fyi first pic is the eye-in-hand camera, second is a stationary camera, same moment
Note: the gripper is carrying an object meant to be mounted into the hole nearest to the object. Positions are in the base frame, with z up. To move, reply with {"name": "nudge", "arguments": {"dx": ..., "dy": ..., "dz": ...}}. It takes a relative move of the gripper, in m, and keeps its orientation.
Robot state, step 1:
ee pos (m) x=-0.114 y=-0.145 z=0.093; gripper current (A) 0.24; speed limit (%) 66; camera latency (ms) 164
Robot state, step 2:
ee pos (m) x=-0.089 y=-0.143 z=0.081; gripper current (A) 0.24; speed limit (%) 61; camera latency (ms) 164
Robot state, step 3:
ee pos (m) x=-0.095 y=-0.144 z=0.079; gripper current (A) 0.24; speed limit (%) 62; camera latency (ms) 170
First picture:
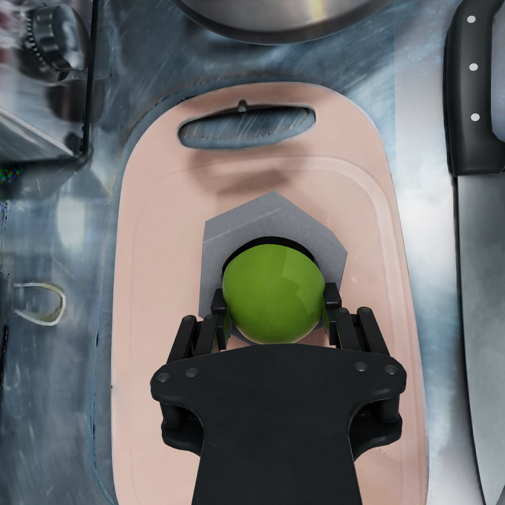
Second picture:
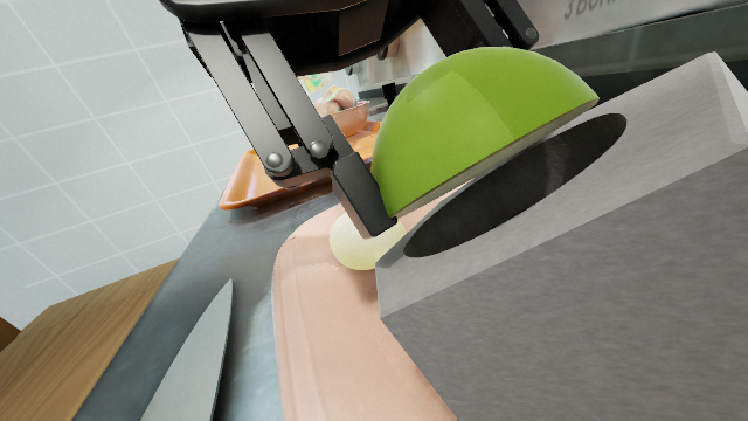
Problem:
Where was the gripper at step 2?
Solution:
x=-0.089 y=-0.143 z=0.081
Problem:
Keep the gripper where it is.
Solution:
{"name": "nudge", "arguments": {"dx": 0.000, "dy": 0.000, "dz": 0.000}}
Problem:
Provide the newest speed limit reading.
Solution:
62%
